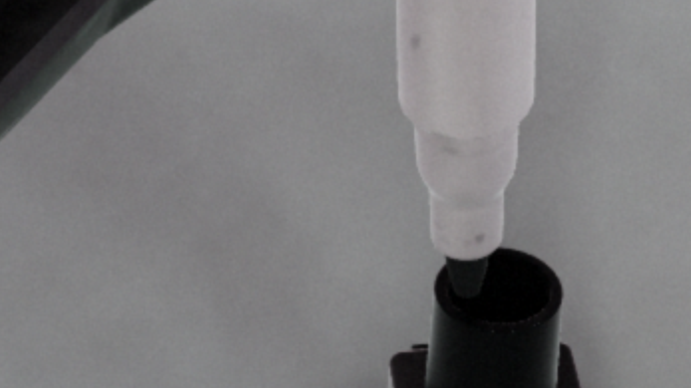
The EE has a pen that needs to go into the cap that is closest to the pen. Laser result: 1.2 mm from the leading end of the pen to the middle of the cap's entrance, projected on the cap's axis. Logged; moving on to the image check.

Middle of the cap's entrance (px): [498, 288]
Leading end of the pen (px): [467, 291]
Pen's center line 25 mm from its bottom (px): [465, 16]
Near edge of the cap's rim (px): [496, 322]
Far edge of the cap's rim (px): [501, 254]
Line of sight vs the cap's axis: 49°
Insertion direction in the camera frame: [-0.07, 0.84, 0.54]
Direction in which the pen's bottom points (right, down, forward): [-0.01, 0.81, 0.59]
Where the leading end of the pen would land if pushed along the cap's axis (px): [466, 304]
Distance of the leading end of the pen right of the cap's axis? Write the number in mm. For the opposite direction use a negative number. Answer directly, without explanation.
-2.2
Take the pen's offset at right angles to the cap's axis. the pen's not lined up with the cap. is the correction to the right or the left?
to the right
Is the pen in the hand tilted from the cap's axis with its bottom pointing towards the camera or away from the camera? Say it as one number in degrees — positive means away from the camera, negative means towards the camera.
4
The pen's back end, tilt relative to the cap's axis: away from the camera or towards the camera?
Towards
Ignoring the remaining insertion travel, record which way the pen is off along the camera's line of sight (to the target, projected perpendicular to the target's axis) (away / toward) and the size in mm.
Toward, 2.0 mm
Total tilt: 5°
